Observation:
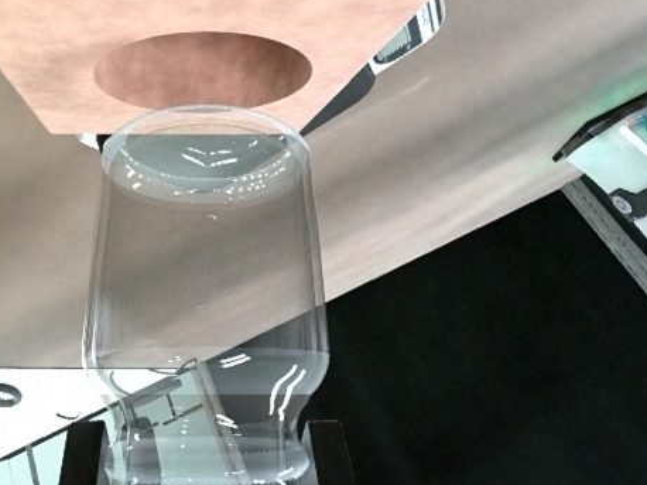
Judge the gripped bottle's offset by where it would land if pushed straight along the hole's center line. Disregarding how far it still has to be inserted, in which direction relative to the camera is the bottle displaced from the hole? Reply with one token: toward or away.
away
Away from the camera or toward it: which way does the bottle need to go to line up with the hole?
toward
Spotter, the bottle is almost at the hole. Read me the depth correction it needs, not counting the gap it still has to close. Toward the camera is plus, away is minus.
+9.1 mm
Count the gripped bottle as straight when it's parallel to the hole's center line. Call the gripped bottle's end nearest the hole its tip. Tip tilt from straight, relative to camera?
12° away from the camera.
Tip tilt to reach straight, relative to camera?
12° toward the camera.
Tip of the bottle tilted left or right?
Right
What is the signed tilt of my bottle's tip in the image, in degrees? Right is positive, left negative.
2°
